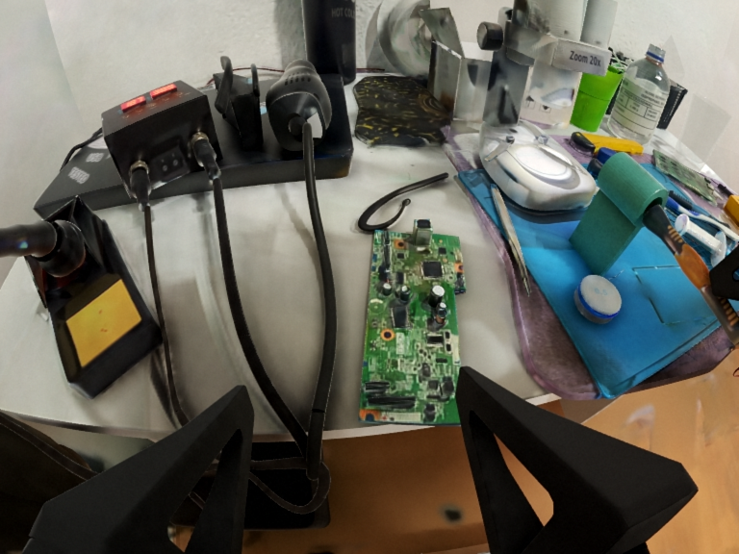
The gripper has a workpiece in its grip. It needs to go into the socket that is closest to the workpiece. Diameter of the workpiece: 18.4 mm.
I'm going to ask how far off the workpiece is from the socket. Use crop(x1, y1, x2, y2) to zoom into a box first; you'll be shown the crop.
crop(600, 180, 710, 290)
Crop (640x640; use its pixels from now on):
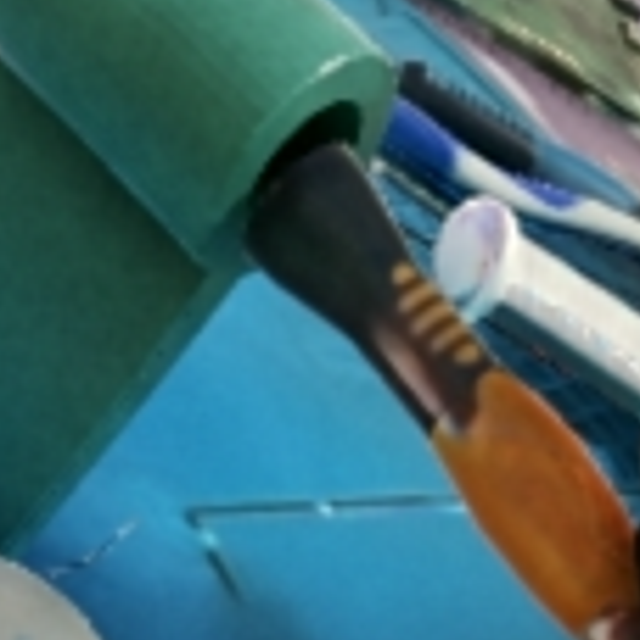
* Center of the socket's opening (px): x=303, y=170
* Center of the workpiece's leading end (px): x=286, y=190
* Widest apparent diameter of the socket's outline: 172 px
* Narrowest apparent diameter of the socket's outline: 66 px
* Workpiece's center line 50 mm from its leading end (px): x=557, y=523
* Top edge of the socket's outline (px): x=358, y=104
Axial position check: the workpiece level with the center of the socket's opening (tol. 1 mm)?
Yes
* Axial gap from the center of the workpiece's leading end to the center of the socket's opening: 1 mm
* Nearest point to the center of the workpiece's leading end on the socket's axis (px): x=307, y=174
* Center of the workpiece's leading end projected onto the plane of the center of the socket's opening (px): x=282, y=186
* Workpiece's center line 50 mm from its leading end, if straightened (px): x=566, y=513
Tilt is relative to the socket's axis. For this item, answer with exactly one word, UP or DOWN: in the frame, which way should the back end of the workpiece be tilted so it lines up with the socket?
UP
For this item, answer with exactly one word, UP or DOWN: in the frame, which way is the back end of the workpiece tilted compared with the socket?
DOWN
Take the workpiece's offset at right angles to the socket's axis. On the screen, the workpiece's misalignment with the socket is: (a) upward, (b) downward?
(b) downward
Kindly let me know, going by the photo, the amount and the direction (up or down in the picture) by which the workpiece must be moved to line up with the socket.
Up, 3 mm
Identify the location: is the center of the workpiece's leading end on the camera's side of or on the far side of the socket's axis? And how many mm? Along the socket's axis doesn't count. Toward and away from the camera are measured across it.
Camera's side, 2 mm
